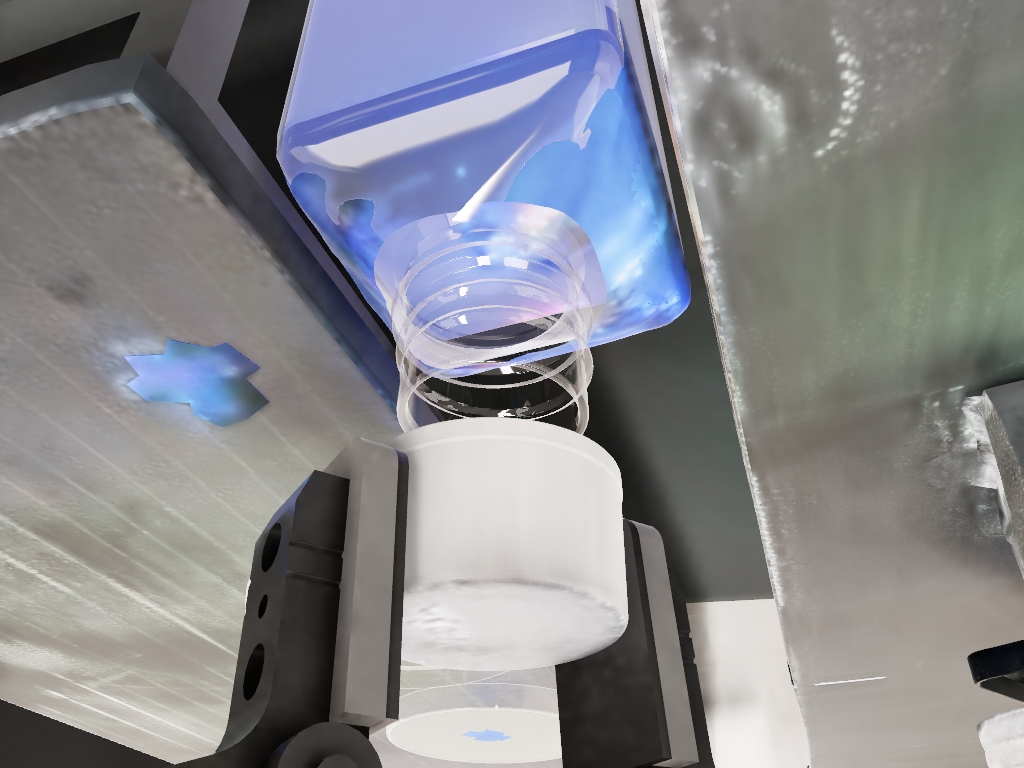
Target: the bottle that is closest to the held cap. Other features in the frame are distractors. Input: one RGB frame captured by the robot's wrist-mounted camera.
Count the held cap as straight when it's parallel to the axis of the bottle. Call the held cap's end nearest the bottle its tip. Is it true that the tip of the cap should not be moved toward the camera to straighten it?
Yes
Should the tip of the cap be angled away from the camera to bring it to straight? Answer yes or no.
yes
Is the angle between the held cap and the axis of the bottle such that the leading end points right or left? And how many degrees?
0°
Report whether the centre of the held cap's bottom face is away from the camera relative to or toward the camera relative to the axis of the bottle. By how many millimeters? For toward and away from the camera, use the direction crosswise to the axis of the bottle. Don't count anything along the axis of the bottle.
5.9 mm toward
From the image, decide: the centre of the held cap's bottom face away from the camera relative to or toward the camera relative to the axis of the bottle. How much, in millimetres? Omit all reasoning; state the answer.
5.9 mm toward
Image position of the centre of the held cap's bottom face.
(491, 485)
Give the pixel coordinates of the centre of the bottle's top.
(492, 421)
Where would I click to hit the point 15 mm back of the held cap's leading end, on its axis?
(490, 575)
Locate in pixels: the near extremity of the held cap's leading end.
(491, 415)
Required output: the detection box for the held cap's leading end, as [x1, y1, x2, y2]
[360, 416, 621, 540]
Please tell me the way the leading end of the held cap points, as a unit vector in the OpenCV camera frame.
[-0.01, -0.82, 0.57]
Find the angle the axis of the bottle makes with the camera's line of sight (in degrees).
56
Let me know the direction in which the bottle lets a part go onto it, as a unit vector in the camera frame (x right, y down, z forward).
[-0.01, -0.80, 0.60]
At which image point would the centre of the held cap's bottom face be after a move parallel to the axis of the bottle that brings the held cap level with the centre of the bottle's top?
(491, 401)
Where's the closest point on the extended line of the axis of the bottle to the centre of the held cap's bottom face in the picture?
(492, 504)
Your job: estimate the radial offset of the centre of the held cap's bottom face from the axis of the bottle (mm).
5.9
